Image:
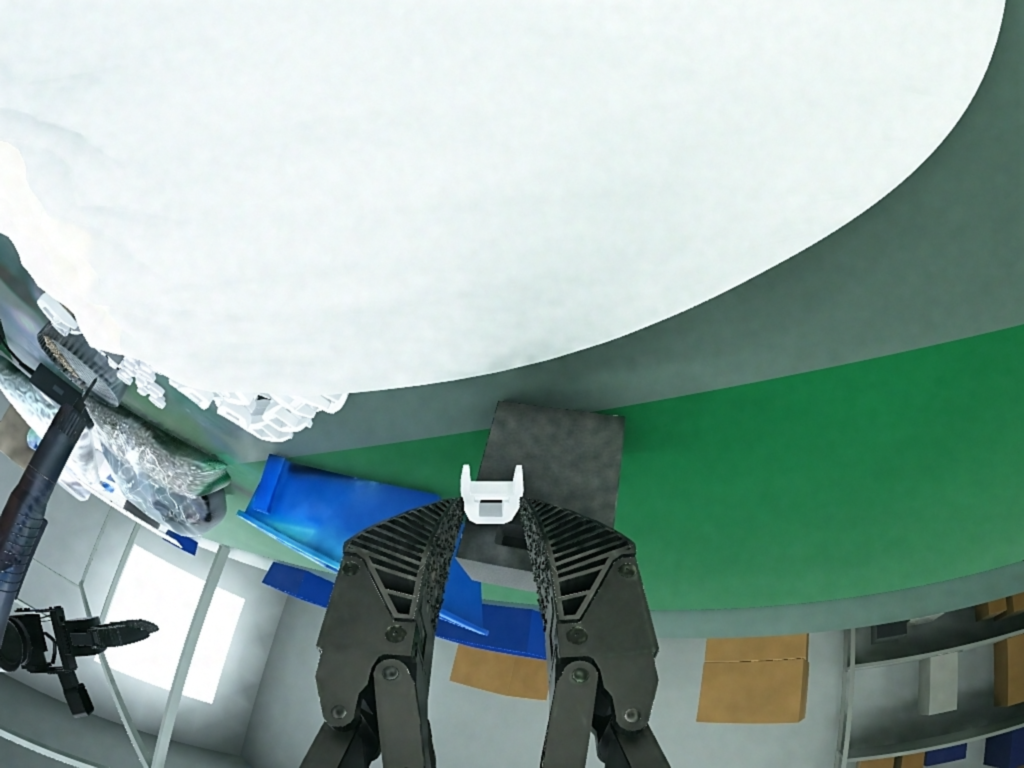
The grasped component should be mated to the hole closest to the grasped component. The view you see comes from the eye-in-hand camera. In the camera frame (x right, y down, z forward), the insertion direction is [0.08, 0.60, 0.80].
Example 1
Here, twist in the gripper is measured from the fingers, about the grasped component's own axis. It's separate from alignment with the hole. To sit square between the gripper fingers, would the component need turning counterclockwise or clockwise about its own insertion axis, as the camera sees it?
Clockwise
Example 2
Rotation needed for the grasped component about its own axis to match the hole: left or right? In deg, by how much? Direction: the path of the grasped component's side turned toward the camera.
left, 15°
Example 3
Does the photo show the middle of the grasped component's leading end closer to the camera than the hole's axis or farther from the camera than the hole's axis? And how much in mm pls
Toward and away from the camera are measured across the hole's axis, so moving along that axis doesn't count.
farther, 12.2 mm
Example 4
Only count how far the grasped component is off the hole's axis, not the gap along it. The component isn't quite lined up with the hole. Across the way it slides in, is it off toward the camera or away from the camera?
away
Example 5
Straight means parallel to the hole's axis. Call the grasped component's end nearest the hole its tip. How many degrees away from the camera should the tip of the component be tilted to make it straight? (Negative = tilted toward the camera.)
10°
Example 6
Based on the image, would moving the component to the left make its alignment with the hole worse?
Yes
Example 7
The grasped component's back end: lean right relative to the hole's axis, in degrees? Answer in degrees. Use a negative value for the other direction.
12
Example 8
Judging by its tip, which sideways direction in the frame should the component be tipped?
Right
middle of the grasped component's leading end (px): (490, 517)
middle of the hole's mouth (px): (527, 538)
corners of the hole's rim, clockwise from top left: (499, 521), (560, 531), (556, 554), (493, 543)
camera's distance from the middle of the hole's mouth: 18.5 cm
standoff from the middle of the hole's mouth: 1.8 mm
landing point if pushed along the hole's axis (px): (490, 519)
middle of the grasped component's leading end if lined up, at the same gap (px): (527, 536)
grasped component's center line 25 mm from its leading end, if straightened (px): (481, 493)
